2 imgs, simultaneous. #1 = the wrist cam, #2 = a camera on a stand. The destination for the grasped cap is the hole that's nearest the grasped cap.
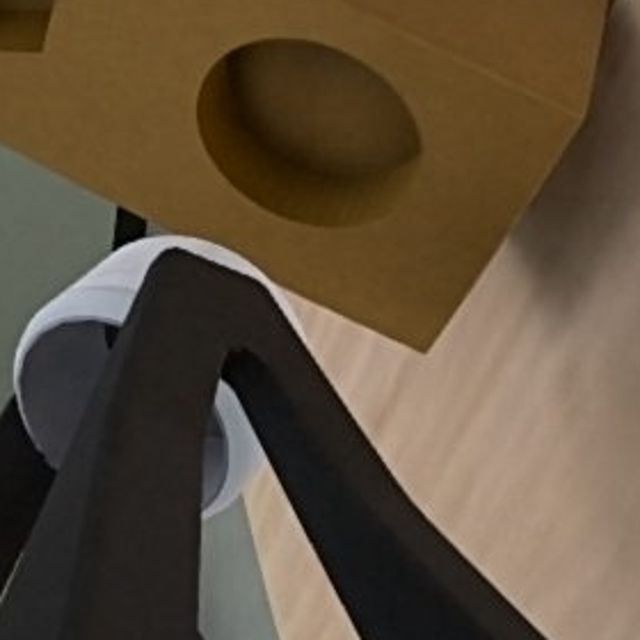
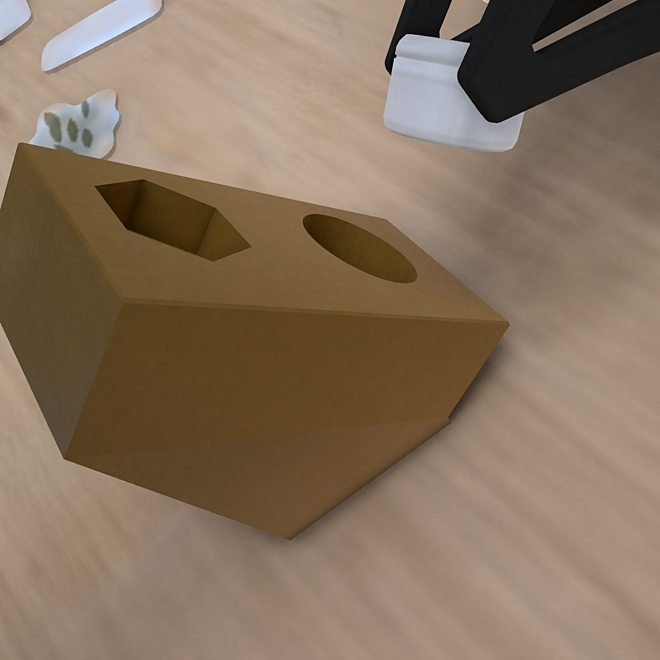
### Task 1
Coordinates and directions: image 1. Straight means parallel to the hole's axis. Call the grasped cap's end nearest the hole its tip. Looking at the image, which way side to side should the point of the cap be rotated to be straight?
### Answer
Left
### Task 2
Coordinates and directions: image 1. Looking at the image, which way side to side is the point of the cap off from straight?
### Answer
Right
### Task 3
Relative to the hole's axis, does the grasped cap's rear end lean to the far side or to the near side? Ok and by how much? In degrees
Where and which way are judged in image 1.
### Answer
Near side, 13°
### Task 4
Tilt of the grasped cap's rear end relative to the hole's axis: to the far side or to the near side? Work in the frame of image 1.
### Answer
Near side
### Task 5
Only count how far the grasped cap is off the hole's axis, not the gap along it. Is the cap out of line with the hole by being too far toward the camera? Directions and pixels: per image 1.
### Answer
No
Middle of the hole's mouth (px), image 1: (306, 137)
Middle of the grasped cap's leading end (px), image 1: (201, 341)
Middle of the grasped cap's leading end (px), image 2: (447, 139)
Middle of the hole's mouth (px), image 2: (360, 247)
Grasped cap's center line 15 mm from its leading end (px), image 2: (461, 74)
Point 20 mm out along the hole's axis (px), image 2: (395, 181)
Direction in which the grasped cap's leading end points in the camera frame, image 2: [-0.16, 0.91, 0.38]
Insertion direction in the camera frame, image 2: [-0.43, 0.80, 0.41]
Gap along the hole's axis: 36 mm
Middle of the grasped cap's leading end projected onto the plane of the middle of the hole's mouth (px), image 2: (378, 263)
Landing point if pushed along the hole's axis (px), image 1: (289, 174)
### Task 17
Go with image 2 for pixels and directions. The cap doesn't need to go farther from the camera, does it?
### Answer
Yes, it does.
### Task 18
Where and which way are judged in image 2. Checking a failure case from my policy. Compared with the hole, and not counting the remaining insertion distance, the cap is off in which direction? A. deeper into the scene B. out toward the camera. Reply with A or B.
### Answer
B
